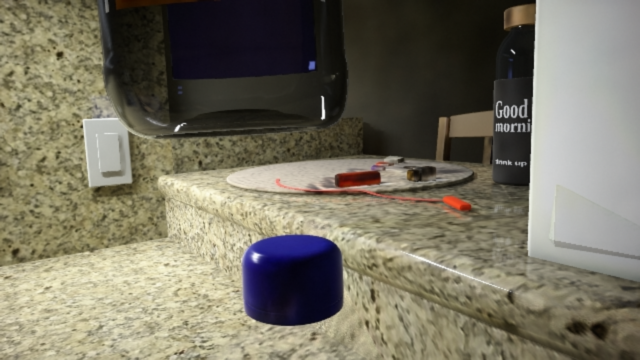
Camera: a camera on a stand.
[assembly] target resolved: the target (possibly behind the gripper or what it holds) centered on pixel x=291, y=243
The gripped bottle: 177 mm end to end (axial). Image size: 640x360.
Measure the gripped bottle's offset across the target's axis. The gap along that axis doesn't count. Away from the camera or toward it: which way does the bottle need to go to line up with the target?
away

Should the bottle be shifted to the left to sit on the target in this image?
No

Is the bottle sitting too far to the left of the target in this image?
Yes

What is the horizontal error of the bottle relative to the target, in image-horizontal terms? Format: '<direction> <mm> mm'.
left 13.4 mm

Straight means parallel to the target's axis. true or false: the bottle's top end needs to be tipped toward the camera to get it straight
true

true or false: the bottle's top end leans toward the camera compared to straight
false

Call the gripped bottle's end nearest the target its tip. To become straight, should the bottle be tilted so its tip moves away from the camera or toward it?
It should be tilted so its tip moves away from the camera.
